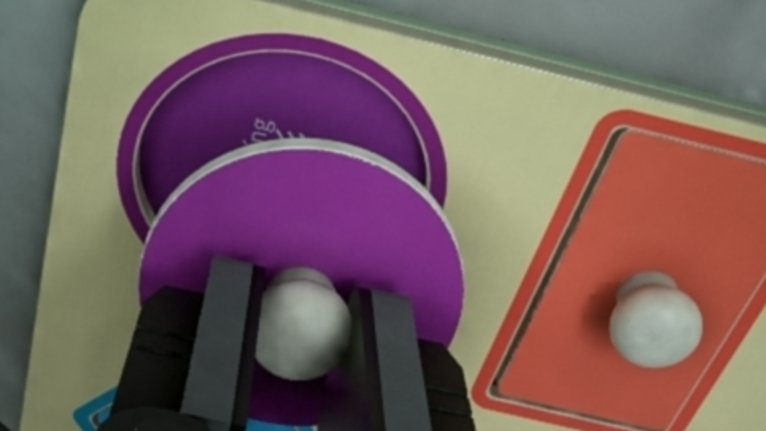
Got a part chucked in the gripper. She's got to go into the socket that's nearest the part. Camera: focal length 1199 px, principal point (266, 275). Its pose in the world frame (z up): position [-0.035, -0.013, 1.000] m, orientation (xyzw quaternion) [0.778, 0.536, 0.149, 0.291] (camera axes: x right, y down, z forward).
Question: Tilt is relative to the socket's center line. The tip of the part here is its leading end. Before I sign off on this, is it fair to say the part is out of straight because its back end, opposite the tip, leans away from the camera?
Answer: No
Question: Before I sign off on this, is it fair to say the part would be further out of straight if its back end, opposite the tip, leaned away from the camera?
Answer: No
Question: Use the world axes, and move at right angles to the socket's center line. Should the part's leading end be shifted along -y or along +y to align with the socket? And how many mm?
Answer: 4.3 mm -y
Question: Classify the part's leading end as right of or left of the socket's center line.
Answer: Right
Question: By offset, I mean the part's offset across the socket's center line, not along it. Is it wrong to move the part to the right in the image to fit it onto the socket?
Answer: Yes
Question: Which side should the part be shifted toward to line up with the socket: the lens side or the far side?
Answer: the far side
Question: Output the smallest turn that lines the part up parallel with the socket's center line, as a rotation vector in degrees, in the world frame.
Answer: [5, 6, 0]
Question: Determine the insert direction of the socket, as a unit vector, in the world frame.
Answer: [0.00, 0.00, -1.00]
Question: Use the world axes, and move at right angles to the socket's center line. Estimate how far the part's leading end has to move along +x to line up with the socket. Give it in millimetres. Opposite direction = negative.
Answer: -1.4
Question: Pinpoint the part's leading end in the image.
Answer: (300, 284)
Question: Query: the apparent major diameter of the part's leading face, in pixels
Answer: 320
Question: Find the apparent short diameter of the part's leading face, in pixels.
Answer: 274
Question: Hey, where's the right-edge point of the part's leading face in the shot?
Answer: (460, 299)
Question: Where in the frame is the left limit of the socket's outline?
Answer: (134, 168)
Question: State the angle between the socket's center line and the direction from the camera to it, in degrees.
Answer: 33.8
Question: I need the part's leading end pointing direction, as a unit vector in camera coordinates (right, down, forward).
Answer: [0.04, -0.51, 0.86]
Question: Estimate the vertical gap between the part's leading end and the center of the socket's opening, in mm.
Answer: 24.0
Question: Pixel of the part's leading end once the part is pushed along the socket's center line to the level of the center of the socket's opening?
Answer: (310, 183)
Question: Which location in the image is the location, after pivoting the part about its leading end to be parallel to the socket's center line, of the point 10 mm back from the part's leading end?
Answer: (296, 333)
